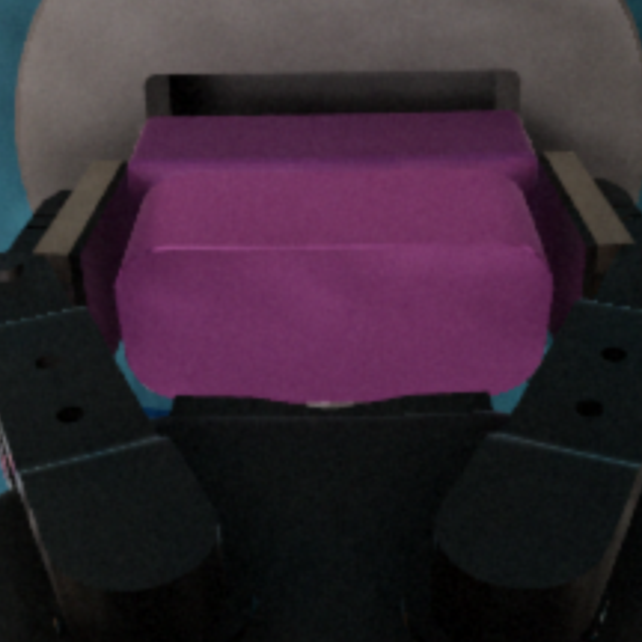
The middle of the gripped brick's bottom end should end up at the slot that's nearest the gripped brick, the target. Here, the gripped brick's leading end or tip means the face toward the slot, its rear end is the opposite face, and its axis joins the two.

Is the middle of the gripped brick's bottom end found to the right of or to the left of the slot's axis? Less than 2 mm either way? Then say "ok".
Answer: ok

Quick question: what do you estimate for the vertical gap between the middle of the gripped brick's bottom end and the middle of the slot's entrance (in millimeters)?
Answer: 2.6 mm

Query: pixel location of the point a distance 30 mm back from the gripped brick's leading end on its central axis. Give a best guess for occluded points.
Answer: [334, 295]

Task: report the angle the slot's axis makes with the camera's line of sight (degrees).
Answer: 25.3°

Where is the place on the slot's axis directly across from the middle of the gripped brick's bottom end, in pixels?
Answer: [333, 165]

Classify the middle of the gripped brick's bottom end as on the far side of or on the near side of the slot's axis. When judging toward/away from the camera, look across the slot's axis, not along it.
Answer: far side

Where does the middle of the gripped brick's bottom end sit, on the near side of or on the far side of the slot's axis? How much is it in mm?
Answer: far side, 5.9 mm

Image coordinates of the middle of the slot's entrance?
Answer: [333, 159]

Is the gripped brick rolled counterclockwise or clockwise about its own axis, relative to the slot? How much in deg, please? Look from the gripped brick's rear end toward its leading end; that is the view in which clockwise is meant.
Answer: counterclockwise, 0.2°

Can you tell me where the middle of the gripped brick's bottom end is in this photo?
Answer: [333, 195]

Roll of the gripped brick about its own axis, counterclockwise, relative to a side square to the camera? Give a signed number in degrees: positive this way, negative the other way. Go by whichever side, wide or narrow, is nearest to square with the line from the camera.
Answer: 0.3

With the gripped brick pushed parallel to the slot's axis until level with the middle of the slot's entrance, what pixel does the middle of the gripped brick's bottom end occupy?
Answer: [333, 188]

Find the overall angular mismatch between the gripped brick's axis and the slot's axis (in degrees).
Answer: 3.0°
